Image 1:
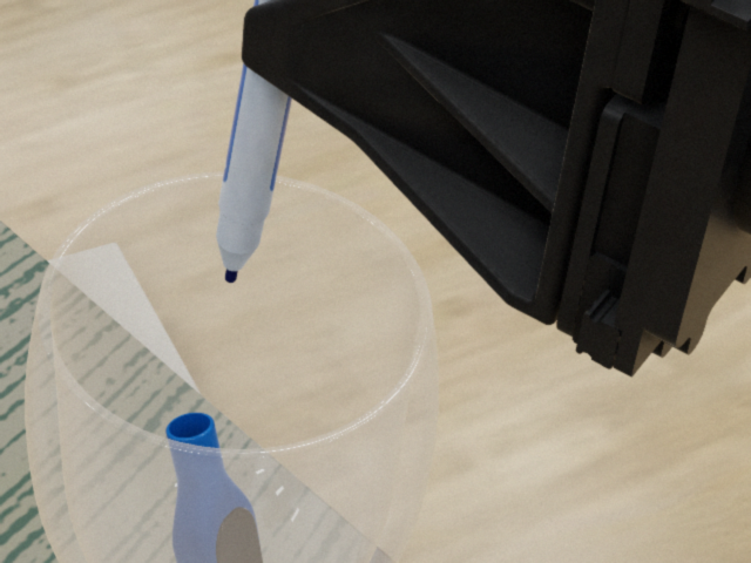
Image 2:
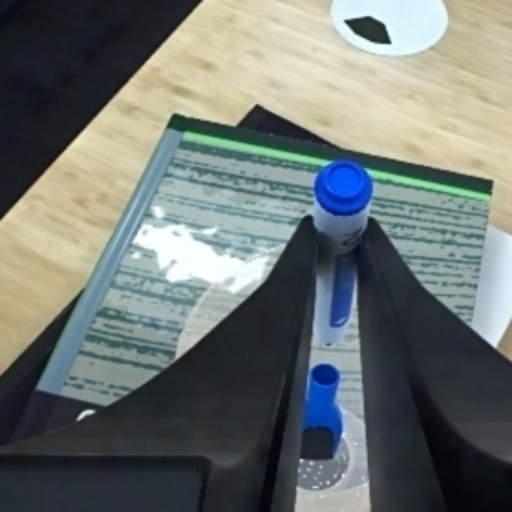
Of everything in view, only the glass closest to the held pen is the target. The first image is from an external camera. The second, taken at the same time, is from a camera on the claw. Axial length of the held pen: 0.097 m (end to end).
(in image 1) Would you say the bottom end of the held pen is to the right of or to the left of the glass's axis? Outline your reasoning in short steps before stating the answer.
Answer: Lower end at [230, 280], glass at [236, 305]
Gap along the axis ≈ 1.2 mm
Pushed straight in, it lands at [229, 284]
Its miss has a component of 7.6 px left
Scale that way ≈ 4.97 px/mm
Offset = 7.6 / 4.97 = 1.5 mm
So: Left

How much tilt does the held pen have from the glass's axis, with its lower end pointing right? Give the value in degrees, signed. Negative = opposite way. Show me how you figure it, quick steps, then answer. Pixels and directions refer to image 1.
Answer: Lower end at [230, 280]
50 mm back along its center line: [263, 104]
If it were straight, that would be at [236, 94]
The difference has a component of 26.9 px right
At about 5.37 px/mm, that's 26.9 / 5.37 = 5.0 mm
Its back end leans asin(5.0 / 50) = 6° that way, so its lower end points left
So: -6

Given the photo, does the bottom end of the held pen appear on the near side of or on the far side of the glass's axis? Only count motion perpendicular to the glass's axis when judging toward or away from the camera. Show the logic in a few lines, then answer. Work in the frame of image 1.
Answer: Image 1: lower end at [230, 280], glass at [236, 305]
Image 2: lower end at [328, 342], glass at [314, 358]
Let g be the gap along the axis, d the offset away from image 1's camera, and s the offset to the right in image 1
s ≈ -1.5 mm
In image 1 it looks 5.0 mm out along the axis: 0.69 g + 0.73 d = 5.0
In image 2 it looks 4.1 mm across the axis (right is positive): 0.86 d + 0.52 s = 4.1
Solving: g = 1.2 mm, d = 5.7 mm
So: Far side

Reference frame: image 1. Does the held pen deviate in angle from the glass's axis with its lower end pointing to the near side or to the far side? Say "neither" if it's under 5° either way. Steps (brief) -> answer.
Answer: If it were straight, the held pen would be seen about 44° from end-on
It's seen about 42° from end-on
Its back end leans 44 - 42 = 2° to the near side, so its lower end points to the far side
So: neither
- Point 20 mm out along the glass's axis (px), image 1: [239, 235]
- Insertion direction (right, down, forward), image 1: [-0.07, 0.69, 0.72]
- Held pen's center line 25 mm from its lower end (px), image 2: [331, 314]
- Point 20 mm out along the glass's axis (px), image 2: [314, 330]
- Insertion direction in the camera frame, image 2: [-0.07, 0.54, 0.84]
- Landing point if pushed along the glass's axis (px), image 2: [328, 343]

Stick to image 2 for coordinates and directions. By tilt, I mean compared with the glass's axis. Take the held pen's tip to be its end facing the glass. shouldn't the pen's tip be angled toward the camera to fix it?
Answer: yes

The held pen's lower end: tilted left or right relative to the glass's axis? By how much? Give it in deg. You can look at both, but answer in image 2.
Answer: 1° left

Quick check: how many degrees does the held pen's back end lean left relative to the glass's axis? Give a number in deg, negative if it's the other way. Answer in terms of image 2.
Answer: -1
